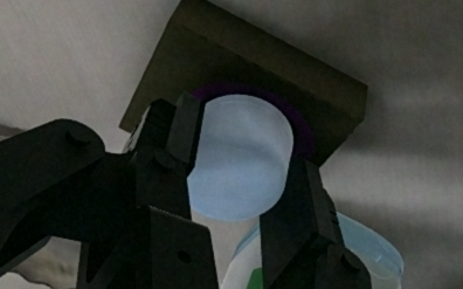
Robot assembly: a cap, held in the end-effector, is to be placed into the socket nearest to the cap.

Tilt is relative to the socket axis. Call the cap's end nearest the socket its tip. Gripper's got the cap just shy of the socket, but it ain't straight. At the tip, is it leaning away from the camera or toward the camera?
Away
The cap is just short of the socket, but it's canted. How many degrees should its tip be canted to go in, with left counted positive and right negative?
-6°
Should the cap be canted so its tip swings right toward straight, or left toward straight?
Right
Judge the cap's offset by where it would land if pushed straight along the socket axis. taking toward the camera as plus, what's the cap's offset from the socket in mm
+4.1 mm
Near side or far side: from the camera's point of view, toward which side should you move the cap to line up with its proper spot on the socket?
Far side
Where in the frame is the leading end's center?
(240,138)
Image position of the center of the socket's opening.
(244,135)
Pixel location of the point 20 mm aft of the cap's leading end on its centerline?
(233,183)
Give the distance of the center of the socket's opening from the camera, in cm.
18.5 cm
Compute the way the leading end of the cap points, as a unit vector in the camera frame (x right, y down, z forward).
[0.06, -0.46, 0.89]
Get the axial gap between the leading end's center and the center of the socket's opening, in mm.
5.3 mm
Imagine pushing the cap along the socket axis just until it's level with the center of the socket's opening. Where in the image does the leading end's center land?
(244,126)
